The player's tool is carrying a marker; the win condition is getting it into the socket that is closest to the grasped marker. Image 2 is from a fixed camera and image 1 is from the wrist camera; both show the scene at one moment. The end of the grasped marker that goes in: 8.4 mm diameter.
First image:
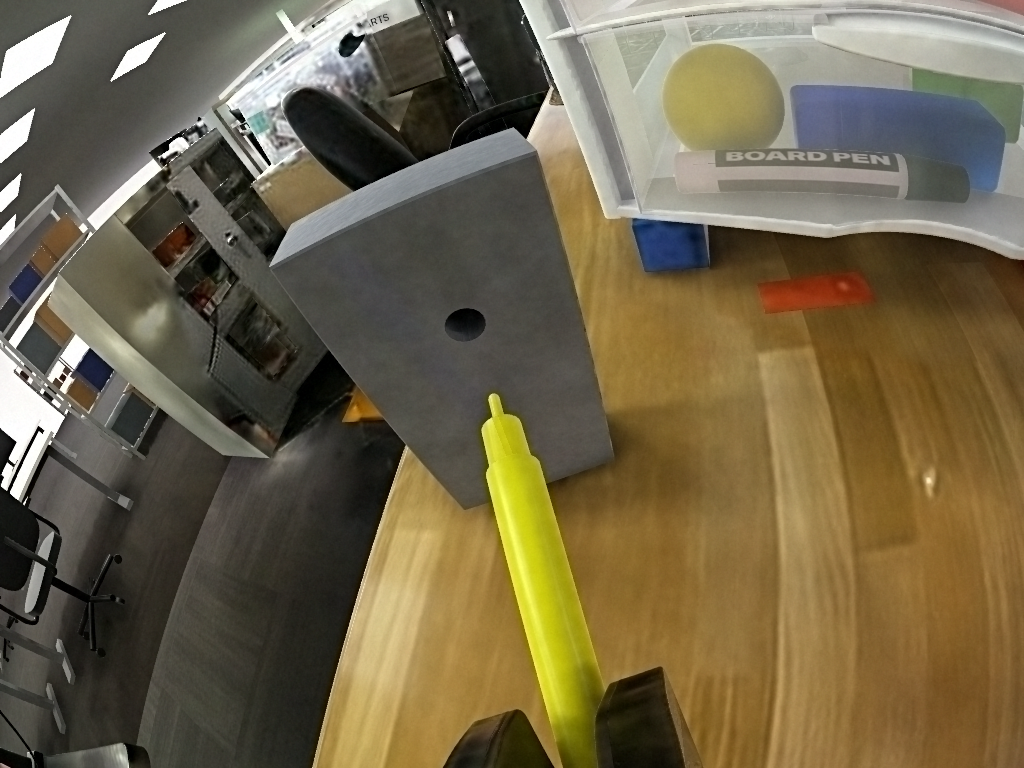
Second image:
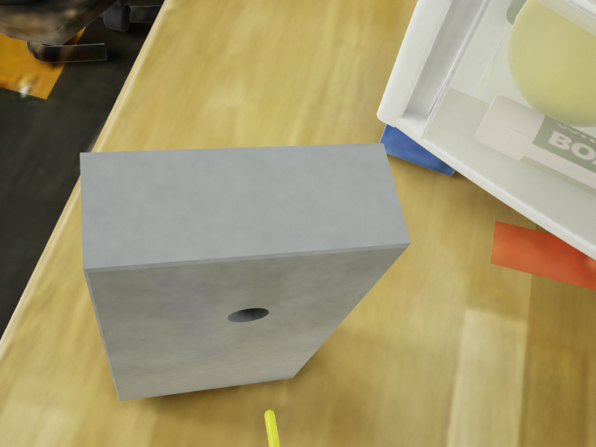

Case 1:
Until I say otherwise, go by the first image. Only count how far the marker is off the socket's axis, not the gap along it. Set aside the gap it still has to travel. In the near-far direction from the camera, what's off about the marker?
It's too far from the camera.
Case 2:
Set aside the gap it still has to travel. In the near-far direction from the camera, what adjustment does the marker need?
Move it nearer the camera.
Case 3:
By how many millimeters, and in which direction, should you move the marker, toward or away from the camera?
3.3 mm toward the camera
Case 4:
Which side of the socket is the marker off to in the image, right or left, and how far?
Right, 3.0 mm
